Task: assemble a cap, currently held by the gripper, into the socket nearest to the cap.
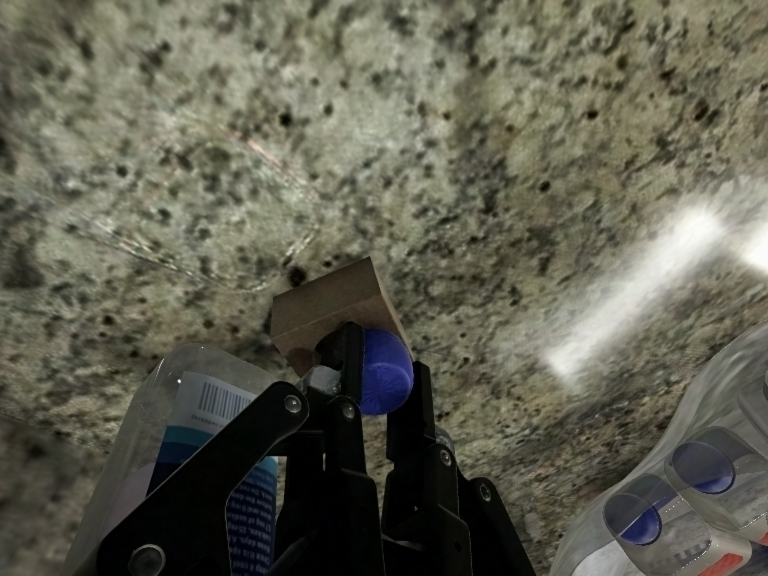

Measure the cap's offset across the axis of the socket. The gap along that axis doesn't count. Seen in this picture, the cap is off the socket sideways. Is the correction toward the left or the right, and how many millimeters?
Toward the left, 9.4 mm
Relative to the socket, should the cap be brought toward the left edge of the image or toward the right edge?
It should be brought toward the left edge.
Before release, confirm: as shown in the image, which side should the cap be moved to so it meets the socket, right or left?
Left
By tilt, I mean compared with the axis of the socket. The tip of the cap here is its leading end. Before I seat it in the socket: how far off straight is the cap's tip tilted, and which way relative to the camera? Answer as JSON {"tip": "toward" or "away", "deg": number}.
{"tip": "away", "deg": 8.8}
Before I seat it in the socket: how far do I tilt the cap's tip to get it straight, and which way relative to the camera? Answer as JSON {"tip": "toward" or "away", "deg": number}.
{"tip": "toward", "deg": 8.8}
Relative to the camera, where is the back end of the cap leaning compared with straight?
Toward the camera
